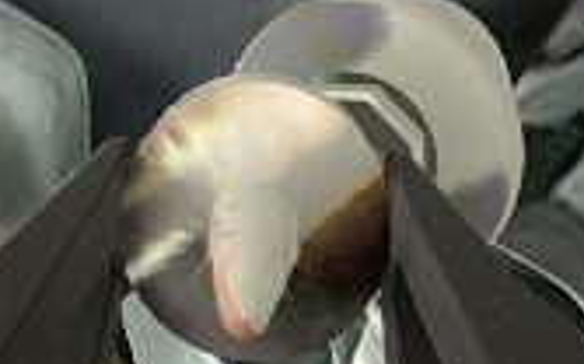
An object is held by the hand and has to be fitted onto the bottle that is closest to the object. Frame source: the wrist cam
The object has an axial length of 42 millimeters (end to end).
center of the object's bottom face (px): (256, 195)
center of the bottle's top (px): (337, 172)
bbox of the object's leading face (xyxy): [135, 72, 379, 319]
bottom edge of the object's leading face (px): (256, 319)
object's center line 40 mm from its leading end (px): (245, 311)
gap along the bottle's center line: 27.5 mm
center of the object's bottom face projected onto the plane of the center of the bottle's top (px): (298, 156)
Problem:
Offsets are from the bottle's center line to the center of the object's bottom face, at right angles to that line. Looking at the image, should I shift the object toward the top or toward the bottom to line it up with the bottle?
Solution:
Shift it toward the bottom of the image.
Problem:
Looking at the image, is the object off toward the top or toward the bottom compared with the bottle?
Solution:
It's off toward the top of the image.
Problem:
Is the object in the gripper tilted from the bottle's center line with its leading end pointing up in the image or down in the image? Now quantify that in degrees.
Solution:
up, 1°
